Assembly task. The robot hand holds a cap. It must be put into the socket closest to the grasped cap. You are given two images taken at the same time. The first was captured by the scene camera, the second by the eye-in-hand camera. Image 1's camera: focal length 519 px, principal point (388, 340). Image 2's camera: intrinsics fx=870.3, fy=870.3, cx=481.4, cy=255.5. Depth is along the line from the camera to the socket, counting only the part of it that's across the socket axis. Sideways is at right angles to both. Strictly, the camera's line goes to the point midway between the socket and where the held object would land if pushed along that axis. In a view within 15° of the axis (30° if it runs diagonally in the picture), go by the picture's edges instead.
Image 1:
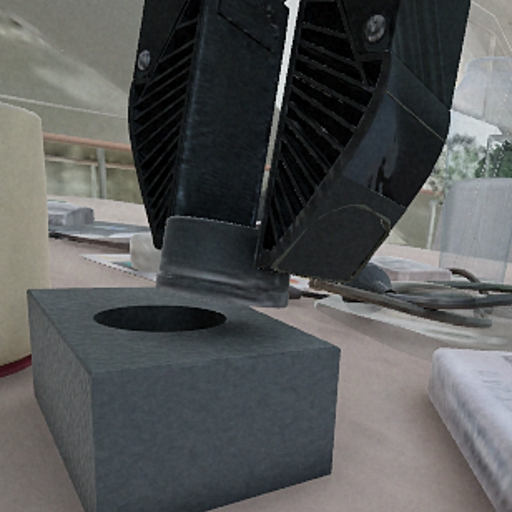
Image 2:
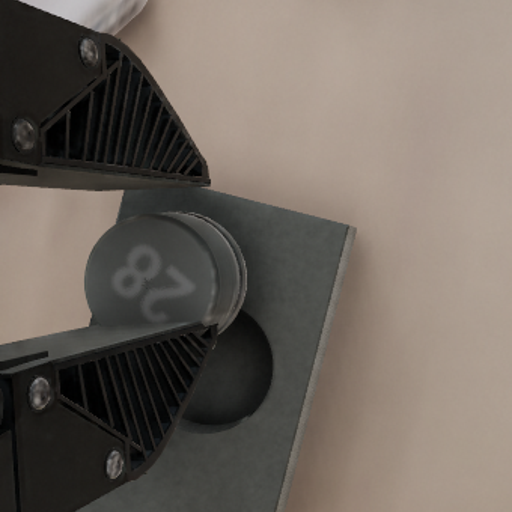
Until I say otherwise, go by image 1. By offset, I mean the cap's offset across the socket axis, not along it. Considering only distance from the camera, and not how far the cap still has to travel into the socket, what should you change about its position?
Move it farther from the camera
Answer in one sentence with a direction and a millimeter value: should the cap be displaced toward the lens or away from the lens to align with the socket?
It should be displaced 16.0 mm away from the lens.
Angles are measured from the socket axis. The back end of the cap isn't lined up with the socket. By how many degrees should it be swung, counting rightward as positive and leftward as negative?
-6°
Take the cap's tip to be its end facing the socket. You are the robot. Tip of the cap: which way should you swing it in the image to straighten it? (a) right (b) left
a
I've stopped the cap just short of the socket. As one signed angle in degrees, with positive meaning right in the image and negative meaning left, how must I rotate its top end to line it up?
-6°
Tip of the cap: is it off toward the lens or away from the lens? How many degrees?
Toward the lens, 6°
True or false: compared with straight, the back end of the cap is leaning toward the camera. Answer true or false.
false
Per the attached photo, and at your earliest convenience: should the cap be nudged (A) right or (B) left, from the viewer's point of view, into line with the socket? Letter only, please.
B
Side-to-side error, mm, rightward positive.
14.4 mm
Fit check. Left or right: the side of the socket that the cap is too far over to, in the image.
Right
